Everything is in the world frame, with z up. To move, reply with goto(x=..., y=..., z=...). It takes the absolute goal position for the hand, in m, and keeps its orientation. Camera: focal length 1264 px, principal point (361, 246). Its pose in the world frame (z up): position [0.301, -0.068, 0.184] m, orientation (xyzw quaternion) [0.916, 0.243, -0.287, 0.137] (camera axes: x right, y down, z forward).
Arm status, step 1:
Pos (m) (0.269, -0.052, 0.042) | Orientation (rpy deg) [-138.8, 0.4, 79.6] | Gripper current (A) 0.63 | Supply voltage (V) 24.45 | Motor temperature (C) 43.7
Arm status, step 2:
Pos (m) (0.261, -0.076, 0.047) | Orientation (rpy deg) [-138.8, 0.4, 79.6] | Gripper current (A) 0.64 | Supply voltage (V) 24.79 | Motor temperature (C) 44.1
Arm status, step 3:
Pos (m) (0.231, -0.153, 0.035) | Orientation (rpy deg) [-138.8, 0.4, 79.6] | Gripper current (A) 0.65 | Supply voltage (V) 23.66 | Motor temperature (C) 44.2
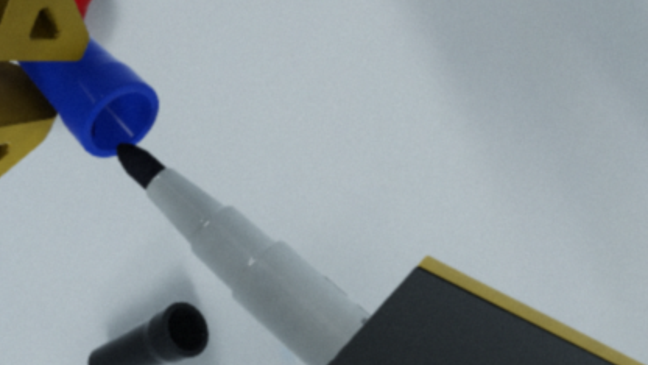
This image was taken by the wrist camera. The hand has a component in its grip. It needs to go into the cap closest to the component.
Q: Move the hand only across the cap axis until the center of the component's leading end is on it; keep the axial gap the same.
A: goto(x=0.231, y=-0.151, z=0.033)
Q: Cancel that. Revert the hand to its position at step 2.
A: goto(x=0.261, y=-0.076, z=0.047)
